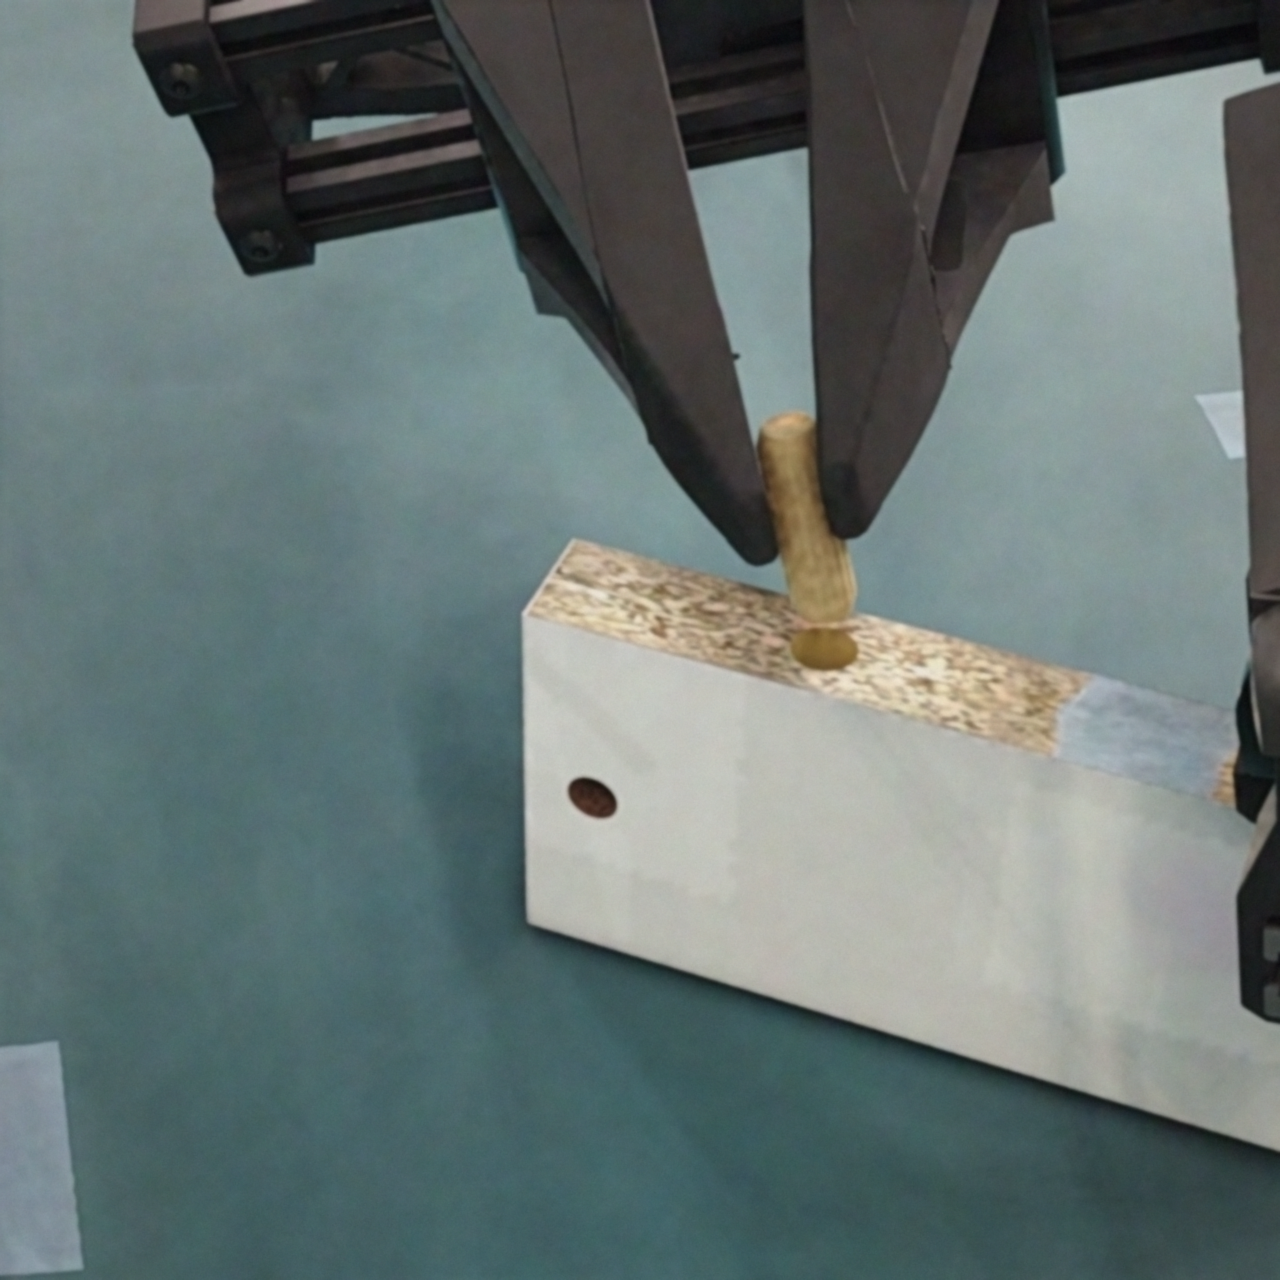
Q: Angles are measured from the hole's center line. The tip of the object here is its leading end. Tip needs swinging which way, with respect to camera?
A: Away from the camera.

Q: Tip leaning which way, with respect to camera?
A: Toward the camera.

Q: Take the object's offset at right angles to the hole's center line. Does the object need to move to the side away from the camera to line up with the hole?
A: No

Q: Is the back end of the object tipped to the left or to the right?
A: left

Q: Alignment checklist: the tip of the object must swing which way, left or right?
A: left

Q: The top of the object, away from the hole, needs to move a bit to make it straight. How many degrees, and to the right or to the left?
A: 15° to the right
